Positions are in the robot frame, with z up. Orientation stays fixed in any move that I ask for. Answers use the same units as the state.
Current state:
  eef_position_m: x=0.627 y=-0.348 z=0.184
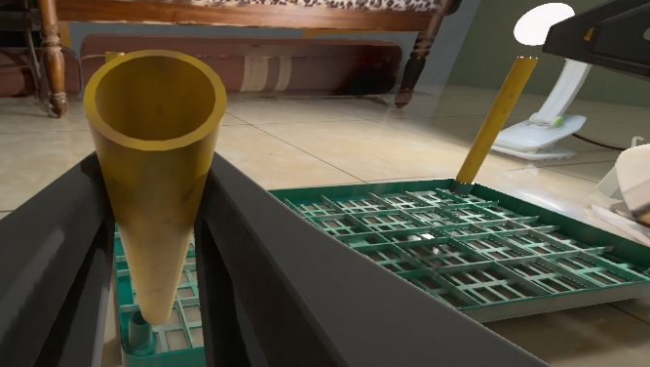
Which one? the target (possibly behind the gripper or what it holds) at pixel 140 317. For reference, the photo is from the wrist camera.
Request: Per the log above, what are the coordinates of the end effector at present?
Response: x=0.627 y=-0.348 z=0.184

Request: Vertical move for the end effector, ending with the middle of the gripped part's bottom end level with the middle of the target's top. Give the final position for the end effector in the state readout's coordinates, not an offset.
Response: x=0.627 y=-0.348 z=0.174
